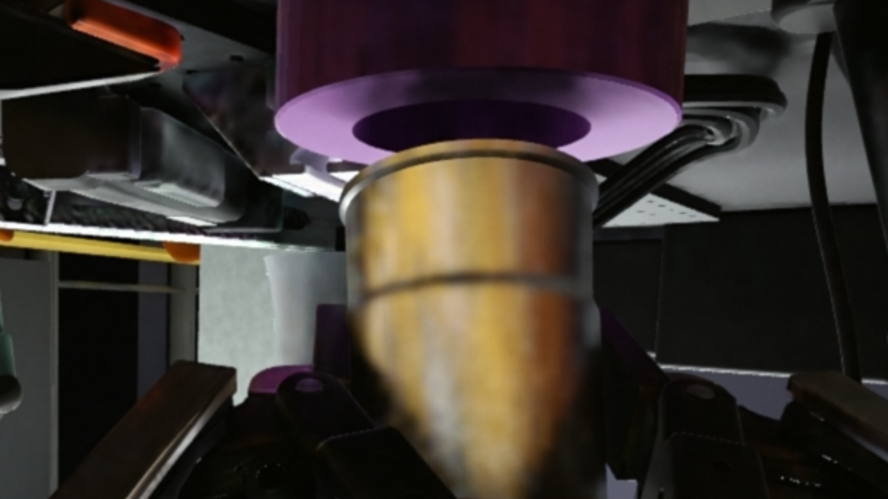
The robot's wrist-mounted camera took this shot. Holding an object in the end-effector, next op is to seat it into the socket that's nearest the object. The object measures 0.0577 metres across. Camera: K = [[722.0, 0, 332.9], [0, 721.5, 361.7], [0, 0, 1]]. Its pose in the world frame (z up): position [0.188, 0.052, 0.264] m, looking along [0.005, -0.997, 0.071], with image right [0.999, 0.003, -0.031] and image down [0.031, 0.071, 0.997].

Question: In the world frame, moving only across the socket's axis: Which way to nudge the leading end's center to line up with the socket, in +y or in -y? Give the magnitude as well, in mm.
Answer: -y, 18 mm

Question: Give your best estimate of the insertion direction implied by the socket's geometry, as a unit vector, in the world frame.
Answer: [0.00, 0.00, -1.00]

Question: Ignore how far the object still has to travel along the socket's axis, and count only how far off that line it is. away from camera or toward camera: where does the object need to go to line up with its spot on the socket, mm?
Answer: away from camera, 18 mm

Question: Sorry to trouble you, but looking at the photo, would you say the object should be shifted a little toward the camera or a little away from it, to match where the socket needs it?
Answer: away

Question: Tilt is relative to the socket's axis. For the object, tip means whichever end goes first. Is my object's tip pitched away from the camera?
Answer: Yes.

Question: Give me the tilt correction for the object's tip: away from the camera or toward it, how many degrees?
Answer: Toward the camera, 16°

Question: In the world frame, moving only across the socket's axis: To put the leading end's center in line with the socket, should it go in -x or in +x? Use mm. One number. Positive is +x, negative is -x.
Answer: +3

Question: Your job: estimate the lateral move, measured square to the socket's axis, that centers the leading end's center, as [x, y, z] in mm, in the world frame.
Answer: [3.2, -17.8, 0.0]

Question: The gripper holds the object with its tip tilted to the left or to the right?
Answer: The tip is tilted to the left.

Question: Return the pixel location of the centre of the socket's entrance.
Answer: x=468, y=133

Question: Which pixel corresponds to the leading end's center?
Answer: x=464, y=204

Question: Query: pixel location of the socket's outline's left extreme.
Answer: x=352, y=134

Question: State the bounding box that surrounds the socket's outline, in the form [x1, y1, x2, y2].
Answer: [351, 99, 591, 158]

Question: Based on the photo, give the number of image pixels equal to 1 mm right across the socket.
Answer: 4.0

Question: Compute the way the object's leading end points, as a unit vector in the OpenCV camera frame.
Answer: [0.02, -0.98, 0.22]

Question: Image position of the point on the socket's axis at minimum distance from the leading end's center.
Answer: x=464, y=215

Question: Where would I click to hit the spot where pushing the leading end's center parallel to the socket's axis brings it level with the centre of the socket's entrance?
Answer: x=468, y=114

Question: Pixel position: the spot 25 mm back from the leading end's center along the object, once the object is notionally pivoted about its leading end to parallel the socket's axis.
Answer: x=459, y=313
